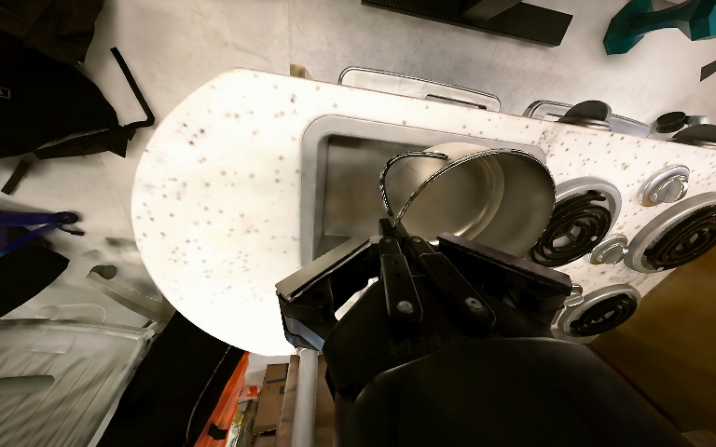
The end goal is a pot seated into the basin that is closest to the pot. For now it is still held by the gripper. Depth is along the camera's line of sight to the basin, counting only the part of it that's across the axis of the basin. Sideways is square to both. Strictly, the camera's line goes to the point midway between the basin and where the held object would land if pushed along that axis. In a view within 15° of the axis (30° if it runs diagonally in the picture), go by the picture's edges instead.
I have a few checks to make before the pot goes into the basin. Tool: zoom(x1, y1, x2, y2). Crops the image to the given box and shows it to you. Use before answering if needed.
zoom(200, 0, 630, 430)
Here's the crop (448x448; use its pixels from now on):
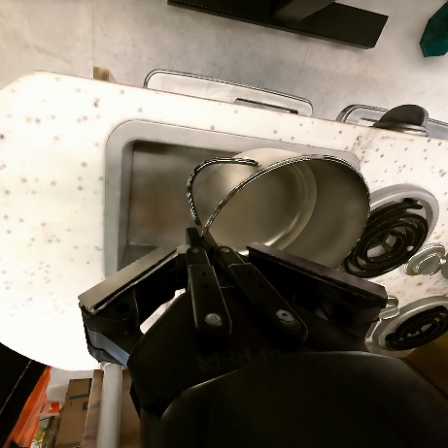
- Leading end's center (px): [245, 209]
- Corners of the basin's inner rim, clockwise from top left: [123, 137], [351, 168], [285, 287], [116, 282]
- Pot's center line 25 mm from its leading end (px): [258, 221]
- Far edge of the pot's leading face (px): [270, 239]
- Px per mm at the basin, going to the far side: 0.7
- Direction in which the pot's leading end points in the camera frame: [-0.13, -0.52, 0.84]
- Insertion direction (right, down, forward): [-0.11, -0.50, 0.86]
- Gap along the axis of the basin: 11.8 mm
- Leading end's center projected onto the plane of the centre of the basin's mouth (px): [240, 204]

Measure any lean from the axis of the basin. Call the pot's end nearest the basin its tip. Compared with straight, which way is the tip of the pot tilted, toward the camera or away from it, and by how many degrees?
Toward the camera, 2°

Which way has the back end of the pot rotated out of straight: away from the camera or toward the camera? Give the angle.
Away from the camera, 2°

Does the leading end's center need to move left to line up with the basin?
Yes

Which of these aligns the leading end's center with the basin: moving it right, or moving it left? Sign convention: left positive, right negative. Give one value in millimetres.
30.2

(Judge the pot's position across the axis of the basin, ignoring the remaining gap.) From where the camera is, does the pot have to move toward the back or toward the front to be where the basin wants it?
back
